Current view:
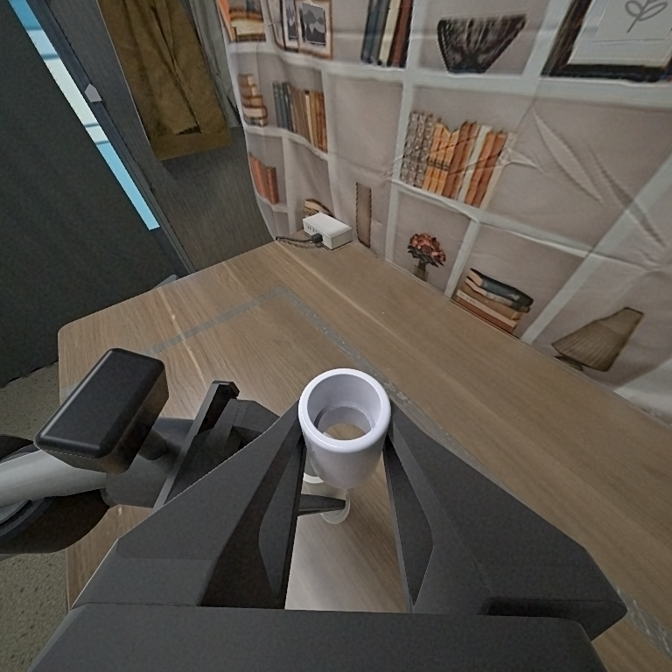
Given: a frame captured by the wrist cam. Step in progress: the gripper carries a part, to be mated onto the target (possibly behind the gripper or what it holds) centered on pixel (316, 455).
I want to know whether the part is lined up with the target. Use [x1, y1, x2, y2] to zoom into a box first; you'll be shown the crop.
[250, 380, 420, 550]
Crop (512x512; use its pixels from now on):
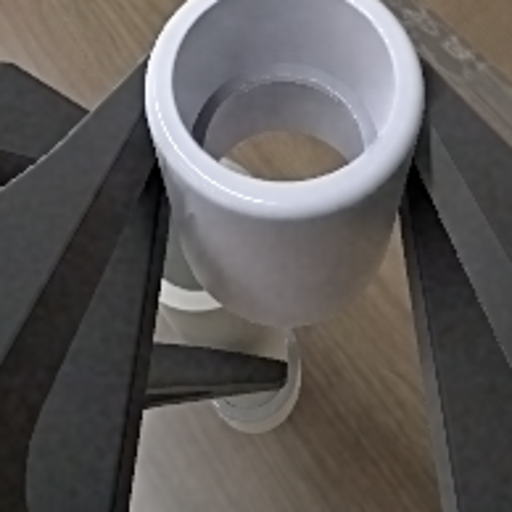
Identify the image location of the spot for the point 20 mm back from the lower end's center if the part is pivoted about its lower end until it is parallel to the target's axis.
(280, 165)
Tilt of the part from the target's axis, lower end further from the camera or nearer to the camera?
Nearer
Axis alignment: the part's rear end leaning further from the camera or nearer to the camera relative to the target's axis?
Further
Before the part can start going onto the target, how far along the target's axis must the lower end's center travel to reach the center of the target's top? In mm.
16.6 mm
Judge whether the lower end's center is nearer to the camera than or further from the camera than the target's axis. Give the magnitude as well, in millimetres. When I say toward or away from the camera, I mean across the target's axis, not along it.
5.8 mm nearer
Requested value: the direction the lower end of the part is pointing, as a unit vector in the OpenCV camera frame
[0.03, 0.71, 0.71]
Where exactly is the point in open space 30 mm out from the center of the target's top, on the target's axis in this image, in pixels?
(178, 169)
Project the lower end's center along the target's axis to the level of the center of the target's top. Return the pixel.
(286, 239)
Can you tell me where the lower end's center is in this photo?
(284, 210)
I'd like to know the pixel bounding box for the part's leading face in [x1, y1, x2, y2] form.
[178, 112, 390, 329]
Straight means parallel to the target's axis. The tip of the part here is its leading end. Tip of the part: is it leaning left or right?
Left.
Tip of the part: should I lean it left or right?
Right.
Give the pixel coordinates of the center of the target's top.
(200, 228)
